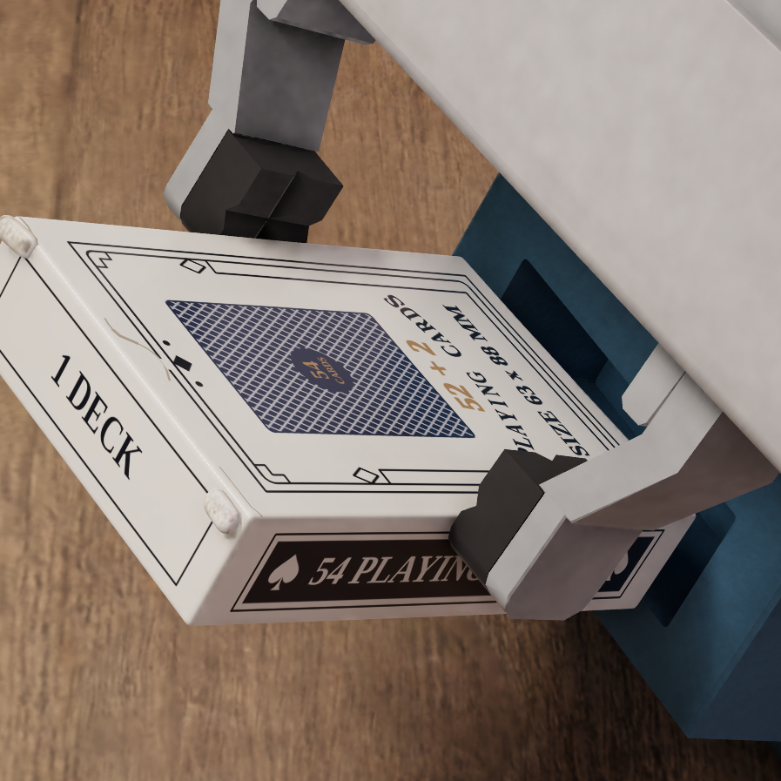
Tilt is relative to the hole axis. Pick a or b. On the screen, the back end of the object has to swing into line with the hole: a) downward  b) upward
b
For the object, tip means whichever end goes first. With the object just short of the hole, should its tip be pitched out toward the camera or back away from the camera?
Out toward the camera
